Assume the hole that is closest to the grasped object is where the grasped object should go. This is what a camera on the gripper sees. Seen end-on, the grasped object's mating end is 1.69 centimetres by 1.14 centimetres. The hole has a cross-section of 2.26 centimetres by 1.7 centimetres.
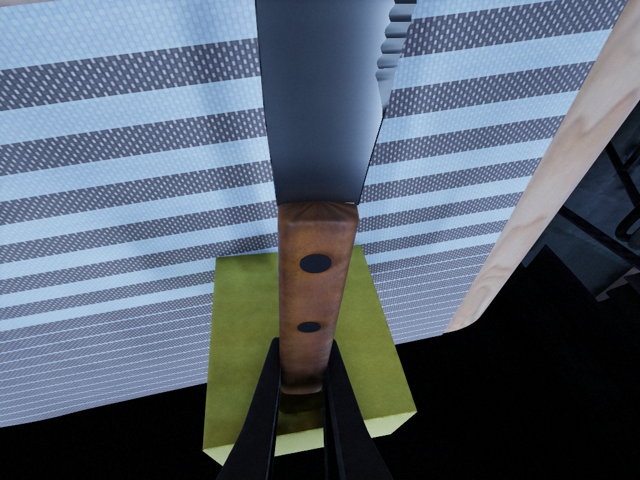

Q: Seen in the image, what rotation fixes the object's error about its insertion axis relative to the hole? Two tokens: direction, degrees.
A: anticlockwise 6
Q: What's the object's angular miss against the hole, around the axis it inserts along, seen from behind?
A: 6 degrees clockwise
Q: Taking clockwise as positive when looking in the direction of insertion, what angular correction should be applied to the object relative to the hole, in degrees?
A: -6°
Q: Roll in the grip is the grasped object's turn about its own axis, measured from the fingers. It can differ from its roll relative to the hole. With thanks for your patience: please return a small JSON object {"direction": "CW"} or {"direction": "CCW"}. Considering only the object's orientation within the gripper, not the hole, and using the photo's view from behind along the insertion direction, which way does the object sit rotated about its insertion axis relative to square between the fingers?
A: {"direction": "CCW"}
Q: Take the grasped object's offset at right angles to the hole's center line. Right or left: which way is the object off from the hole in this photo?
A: It's off to the left.
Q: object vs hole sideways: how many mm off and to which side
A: 1.5 mm, left
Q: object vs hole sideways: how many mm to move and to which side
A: 1.5 mm, right
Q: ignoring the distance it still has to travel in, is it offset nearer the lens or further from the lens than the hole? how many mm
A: further from the lens, 1.9 mm
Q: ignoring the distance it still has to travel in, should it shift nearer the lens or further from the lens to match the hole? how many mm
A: nearer the lens, 1.9 mm
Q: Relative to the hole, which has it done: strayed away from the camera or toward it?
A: away
